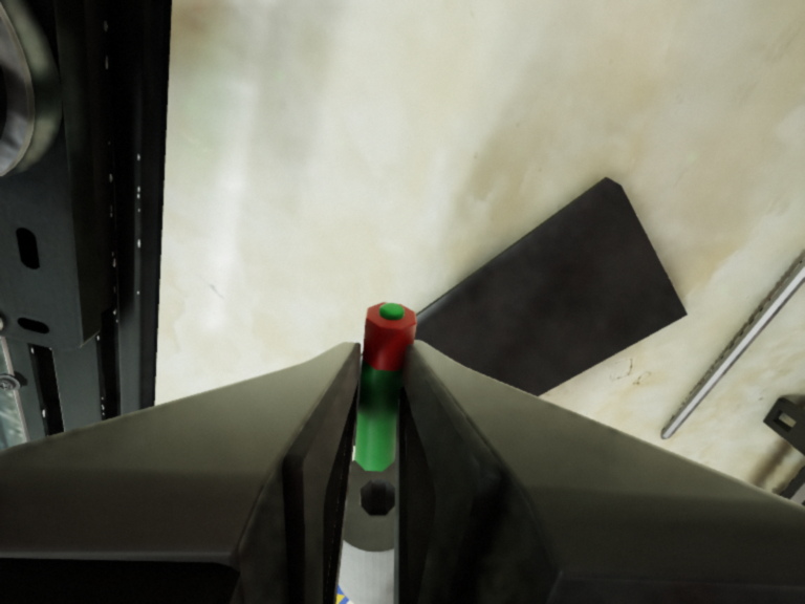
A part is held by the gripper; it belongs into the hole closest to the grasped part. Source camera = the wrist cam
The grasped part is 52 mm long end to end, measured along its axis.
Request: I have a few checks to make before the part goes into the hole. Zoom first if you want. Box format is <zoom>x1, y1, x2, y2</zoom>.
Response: <zoom>200, 310, 490, 600</zoom>
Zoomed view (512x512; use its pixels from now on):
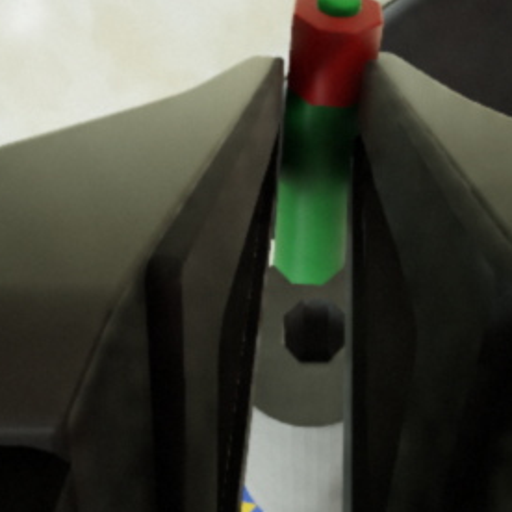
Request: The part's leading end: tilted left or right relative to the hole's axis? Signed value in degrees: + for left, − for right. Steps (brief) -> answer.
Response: Leading end at x=308, y=254
30 mm back along its center line: x=324, y=121
If it were straight, that would be at x=308, y=124
The difference has a component of 15.9 px right
At about 6.72 px/mm, that's 15.9 / 6.72 = 2.4 mm
Its back end leans asin(2.4 / 30) = 5° that way, so its leading end points left
Answer: 5
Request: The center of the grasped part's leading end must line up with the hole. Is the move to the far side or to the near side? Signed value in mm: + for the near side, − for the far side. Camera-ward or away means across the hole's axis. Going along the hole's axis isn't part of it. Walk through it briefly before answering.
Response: Leading end at x=308, y=254, hole at x=315, y=329
Gap along the axis ≈ 27.3 mm
Pushed straight in, it lands at x=308, y=344
Its miss has a component of 15.4 px to the near side
Scale that way ≈ 5.06 px/mm
Offset = 15.4 / 5.06 = 3.0 mm
Answer: -3.0
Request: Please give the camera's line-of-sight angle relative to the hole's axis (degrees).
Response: 31
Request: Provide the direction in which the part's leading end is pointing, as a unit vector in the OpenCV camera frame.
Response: [-0.12, 0.87, 0.47]
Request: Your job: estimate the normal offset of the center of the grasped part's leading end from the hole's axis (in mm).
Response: 3.3
